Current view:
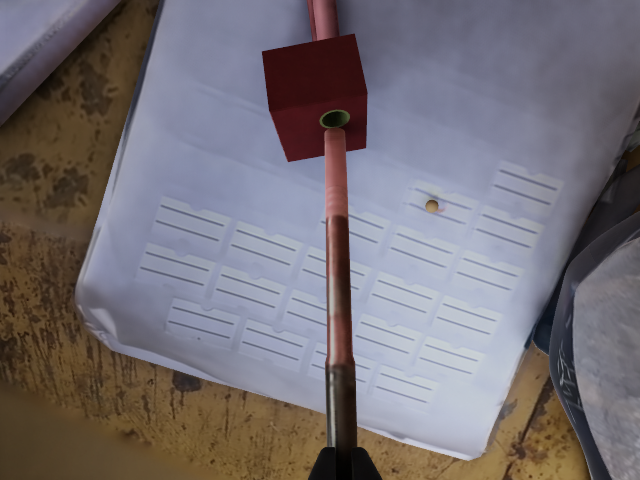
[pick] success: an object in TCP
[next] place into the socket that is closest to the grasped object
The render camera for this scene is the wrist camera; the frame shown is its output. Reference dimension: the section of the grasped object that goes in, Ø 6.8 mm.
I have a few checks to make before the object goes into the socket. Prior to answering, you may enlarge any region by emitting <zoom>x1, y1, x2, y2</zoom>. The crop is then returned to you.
<zoom>280, 90, 410, 220</zoom>
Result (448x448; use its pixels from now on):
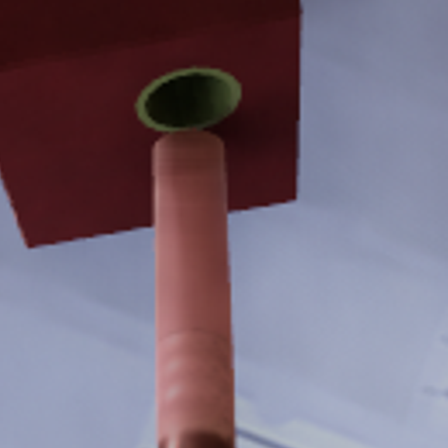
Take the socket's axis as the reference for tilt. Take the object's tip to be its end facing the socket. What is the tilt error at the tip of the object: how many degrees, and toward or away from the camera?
2° away from the camera
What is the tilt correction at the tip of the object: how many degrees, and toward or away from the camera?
2° toward the camera
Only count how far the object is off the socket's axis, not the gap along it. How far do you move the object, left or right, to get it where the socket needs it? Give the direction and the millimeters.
0.6 mm right
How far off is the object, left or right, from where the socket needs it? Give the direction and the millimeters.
0.6 mm left
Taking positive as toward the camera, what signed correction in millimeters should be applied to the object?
+4.4 mm
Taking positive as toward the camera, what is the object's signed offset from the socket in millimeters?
-4.4 mm
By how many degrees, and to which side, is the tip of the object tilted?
8° to the right
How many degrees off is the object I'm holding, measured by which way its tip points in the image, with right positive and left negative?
8°
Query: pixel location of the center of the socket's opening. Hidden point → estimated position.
(188, 101)
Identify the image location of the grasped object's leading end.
(189, 141)
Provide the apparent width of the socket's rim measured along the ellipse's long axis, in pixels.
88
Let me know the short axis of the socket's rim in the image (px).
51
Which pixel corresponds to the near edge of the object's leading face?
(185, 119)
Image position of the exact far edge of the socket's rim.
(192, 126)
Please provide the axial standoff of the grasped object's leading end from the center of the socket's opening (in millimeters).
1.3
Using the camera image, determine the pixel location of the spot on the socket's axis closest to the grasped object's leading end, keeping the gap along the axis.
(190, 113)
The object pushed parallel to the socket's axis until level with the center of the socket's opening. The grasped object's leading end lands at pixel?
(186, 129)
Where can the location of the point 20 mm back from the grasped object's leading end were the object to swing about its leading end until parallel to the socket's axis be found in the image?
(223, 330)
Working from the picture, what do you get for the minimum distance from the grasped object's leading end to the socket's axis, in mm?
4.4
